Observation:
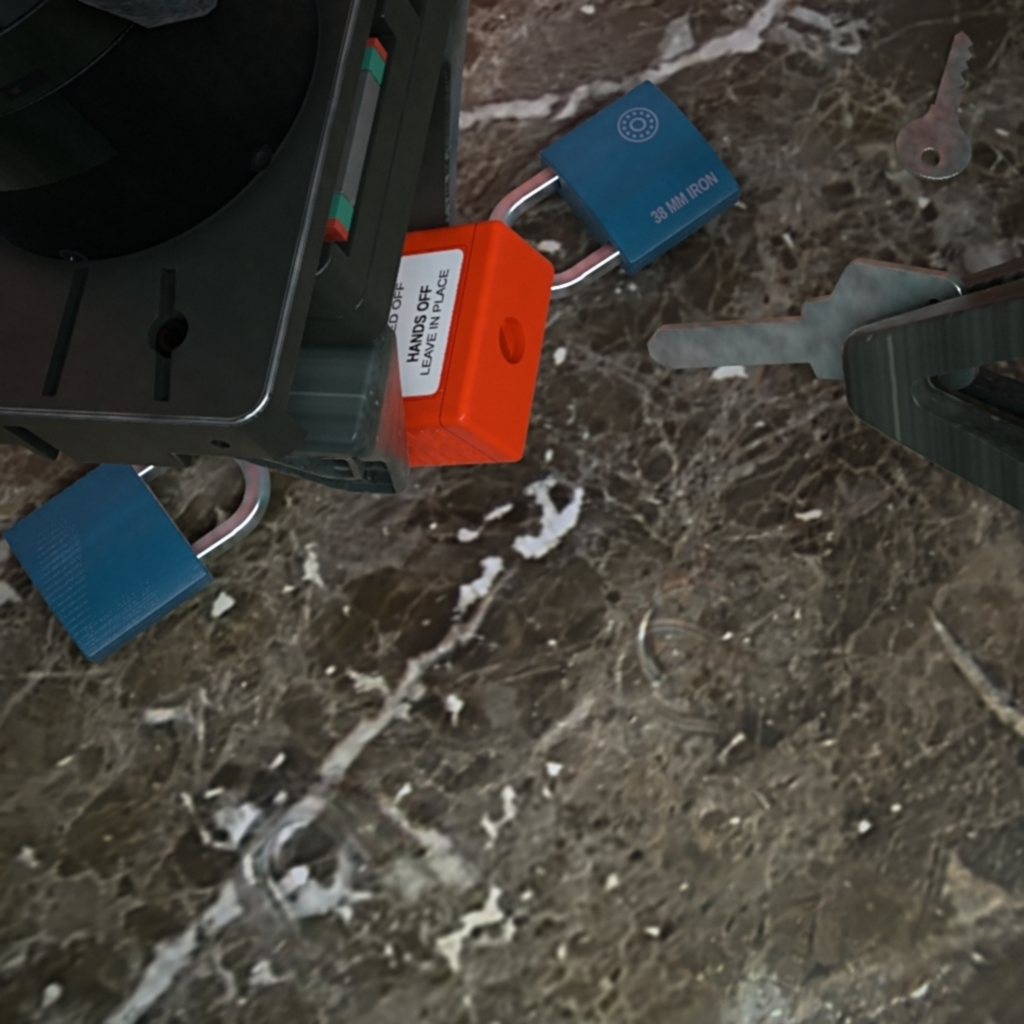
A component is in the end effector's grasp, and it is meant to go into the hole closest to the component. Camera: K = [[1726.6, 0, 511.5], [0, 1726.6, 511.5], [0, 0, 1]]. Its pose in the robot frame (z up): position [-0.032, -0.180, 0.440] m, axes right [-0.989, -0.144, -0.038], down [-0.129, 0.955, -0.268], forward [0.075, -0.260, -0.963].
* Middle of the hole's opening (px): (512, 340)
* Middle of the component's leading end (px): (651, 347)
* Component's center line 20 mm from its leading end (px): (757, 341)
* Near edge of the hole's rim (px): (499, 341)
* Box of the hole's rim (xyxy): [499, 316, 525, 364]
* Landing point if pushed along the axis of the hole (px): (508, 360)
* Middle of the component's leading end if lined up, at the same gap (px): (654, 326)
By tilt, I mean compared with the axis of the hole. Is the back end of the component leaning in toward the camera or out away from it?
toward
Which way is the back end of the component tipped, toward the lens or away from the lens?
Toward the lens
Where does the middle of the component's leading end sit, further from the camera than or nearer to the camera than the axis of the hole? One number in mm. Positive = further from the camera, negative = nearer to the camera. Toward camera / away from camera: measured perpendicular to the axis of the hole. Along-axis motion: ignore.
-2
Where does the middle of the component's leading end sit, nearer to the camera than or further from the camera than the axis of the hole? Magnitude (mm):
Nearer, 2 mm
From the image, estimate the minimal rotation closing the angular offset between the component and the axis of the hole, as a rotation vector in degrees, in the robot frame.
[1, -2, 2]
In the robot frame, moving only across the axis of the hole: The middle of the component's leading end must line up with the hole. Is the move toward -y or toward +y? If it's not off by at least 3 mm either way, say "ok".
-y
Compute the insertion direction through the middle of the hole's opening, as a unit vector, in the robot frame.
[0.86, 0.00, -0.51]
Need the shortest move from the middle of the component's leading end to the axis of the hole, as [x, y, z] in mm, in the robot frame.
[0.0, -3.8, -0.1]
